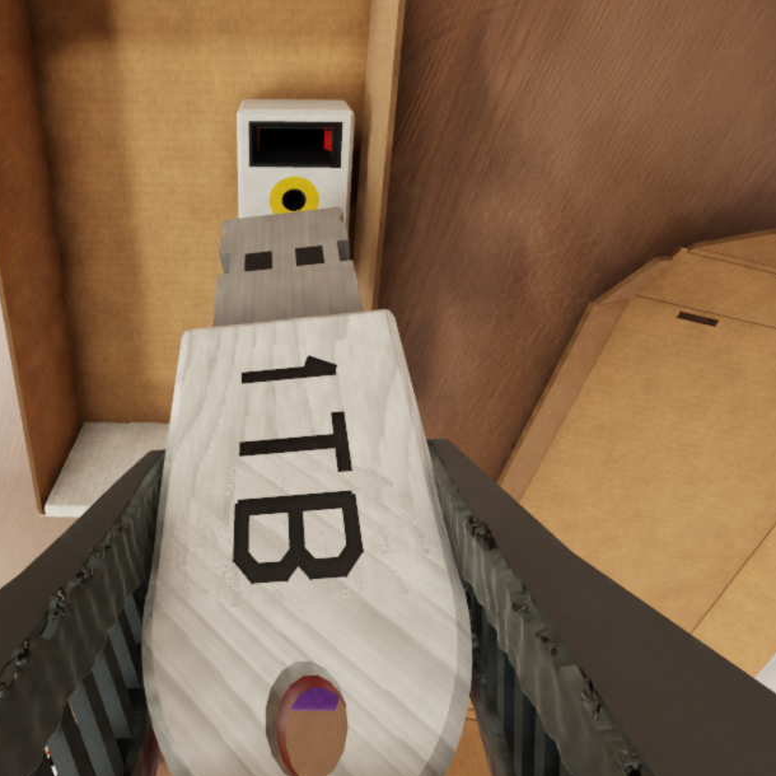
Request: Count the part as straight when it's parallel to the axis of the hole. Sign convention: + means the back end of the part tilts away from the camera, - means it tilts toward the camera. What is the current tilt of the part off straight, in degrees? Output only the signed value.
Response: +20
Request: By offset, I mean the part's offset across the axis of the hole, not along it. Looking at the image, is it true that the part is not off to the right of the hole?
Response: Yes
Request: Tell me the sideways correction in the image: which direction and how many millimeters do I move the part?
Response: Right, 5.8 mm
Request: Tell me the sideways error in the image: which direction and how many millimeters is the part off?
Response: Left, 5.8 mm
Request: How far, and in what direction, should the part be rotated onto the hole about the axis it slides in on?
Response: 8 degrees clockwise
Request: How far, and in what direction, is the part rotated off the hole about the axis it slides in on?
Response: 8 degrees counterclockwise
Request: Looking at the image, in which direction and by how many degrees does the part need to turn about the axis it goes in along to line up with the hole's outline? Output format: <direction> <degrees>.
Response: clockwise 8
